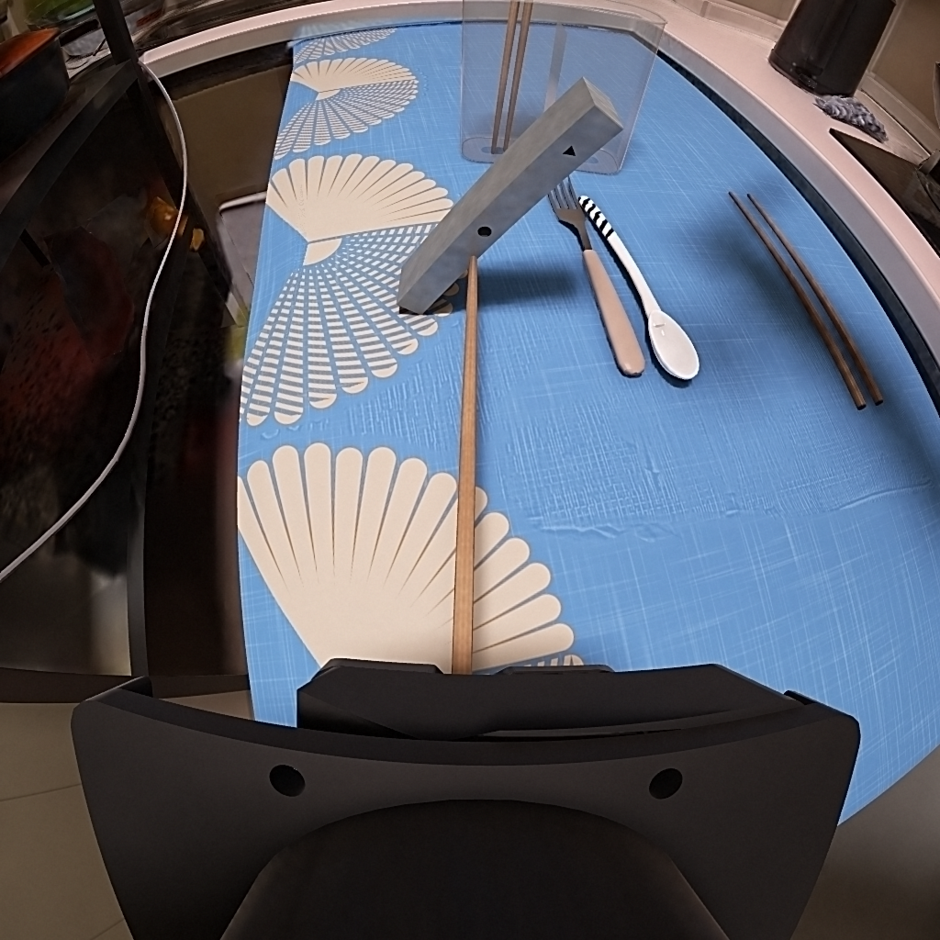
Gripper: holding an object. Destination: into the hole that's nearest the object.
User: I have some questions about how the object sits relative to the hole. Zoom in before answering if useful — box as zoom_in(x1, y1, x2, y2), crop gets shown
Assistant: zoom_in(410, 200, 520, 310)
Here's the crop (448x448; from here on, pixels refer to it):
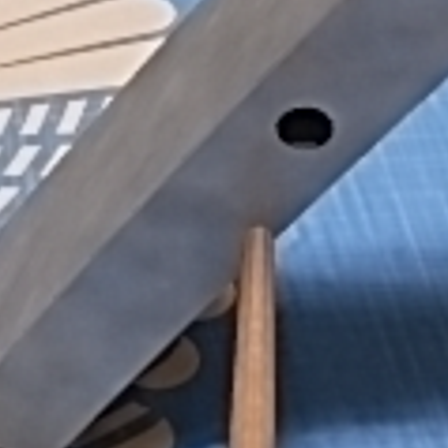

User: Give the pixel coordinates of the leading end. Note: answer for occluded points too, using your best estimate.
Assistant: (258, 233)

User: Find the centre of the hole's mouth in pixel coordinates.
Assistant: (304, 128)

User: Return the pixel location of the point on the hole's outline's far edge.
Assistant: (304, 149)

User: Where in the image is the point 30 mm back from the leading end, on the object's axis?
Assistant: (254, 392)

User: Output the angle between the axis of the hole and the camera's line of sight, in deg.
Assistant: 39.6 deg

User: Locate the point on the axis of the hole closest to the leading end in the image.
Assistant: (304, 129)

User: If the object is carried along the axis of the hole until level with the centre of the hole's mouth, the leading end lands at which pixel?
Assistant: (258, 232)

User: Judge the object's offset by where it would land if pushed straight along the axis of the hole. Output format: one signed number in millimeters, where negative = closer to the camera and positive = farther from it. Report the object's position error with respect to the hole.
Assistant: 17

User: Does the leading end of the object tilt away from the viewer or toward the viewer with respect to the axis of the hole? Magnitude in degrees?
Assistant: away, 4.6 deg

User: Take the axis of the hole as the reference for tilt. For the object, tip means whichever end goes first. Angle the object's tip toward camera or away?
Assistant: toward

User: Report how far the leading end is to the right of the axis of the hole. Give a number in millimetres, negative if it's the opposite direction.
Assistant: -5

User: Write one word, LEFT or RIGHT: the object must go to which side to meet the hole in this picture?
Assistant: RIGHT

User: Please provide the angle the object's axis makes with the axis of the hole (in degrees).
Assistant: 4.6 deg
